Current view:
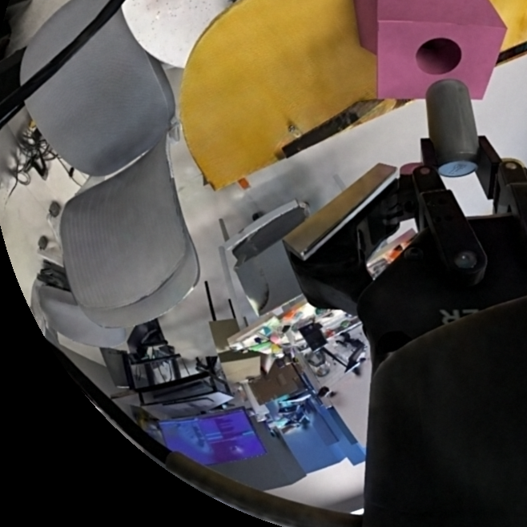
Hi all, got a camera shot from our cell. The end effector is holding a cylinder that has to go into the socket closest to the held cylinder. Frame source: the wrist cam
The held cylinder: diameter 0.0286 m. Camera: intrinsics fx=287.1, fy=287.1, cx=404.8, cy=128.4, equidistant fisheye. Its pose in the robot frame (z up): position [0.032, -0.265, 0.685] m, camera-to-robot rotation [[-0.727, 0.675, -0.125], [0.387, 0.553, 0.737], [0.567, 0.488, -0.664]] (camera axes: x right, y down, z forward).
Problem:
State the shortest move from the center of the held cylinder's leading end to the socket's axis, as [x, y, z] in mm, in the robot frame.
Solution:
[-1.1, -7.9, 0.7]
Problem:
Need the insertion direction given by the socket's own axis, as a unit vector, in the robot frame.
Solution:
[-0.56, 0.00, -0.83]
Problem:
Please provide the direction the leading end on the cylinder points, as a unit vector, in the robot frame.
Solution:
[-0.62, -0.10, -0.78]
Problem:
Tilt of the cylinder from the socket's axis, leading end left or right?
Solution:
Right
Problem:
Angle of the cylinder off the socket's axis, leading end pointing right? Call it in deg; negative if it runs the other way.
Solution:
4
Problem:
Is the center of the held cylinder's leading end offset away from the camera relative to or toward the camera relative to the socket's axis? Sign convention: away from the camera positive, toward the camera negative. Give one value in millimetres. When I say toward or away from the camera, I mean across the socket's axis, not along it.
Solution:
8
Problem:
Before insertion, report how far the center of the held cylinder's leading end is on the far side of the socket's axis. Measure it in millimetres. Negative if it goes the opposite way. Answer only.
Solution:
8
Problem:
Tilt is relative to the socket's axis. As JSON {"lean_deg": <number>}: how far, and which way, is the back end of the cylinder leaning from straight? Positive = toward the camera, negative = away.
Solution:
{"lean_deg": -6}
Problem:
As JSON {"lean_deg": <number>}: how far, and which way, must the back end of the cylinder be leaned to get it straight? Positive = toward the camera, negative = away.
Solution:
{"lean_deg": 6}
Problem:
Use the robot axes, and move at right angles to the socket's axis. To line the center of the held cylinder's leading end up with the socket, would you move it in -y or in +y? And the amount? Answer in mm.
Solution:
-y, 8 mm
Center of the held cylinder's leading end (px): (446, 92)
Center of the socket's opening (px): (438, 57)
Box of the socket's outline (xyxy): [415, 37, 461, 74]
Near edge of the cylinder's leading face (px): (443, 78)
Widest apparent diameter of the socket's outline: 47 px
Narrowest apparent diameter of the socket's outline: 36 px
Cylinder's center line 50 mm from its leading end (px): (456, 162)
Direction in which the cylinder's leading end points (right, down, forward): [-0.03, -0.85, 0.52]
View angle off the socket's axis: 39°
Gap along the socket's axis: 27 mm
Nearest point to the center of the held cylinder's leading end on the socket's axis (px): (445, 83)
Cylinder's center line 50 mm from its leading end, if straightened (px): (461, 157)
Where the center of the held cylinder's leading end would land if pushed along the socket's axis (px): (440, 65)
